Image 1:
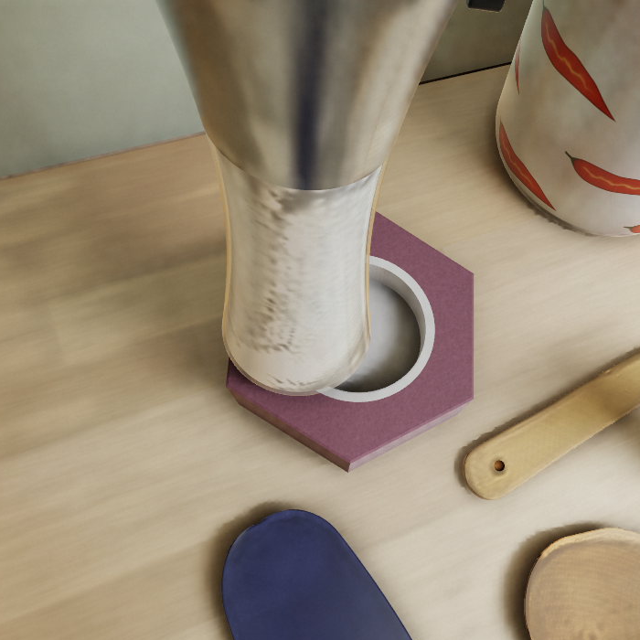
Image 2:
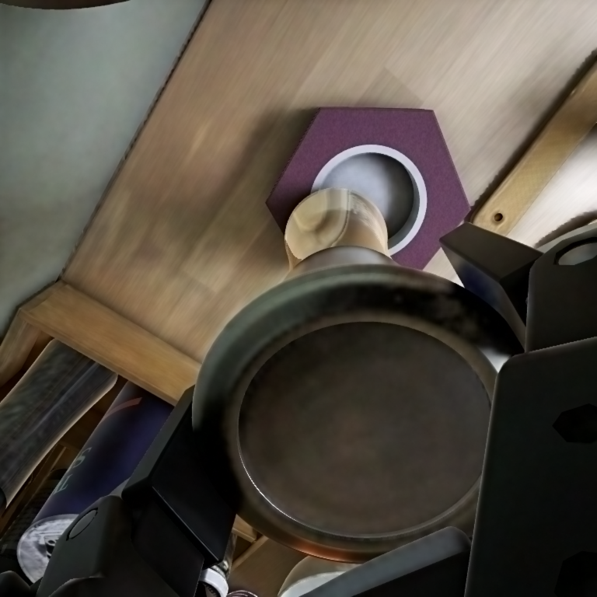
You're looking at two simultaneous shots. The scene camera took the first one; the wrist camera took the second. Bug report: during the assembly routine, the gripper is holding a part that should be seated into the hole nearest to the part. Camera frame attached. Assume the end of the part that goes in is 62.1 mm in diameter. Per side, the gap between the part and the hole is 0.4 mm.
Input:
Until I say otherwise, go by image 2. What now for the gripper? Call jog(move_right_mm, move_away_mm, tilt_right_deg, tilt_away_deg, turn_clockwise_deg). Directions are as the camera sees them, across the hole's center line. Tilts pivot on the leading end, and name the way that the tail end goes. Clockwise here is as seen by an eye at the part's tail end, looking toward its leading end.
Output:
jog(23.2, -12.1, -1, 6, 0)
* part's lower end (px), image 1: (298, 328)
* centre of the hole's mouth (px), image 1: (358, 325)
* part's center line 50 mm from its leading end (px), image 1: (299, 270)
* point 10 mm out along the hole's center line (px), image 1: (359, 318)
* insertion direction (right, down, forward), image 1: [-0.20, 0.26, 0.94]
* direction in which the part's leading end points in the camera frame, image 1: [-0.24, 0.36, 0.90]
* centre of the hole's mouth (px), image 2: (367, 206)
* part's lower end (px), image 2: (335, 239)
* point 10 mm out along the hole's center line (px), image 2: (369, 210)
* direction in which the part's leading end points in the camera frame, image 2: [0.06, -0.33, 0.94]
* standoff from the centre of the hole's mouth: 10.3 mm
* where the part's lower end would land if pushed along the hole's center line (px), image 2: (335, 234)
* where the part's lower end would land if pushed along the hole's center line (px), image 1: (300, 335)
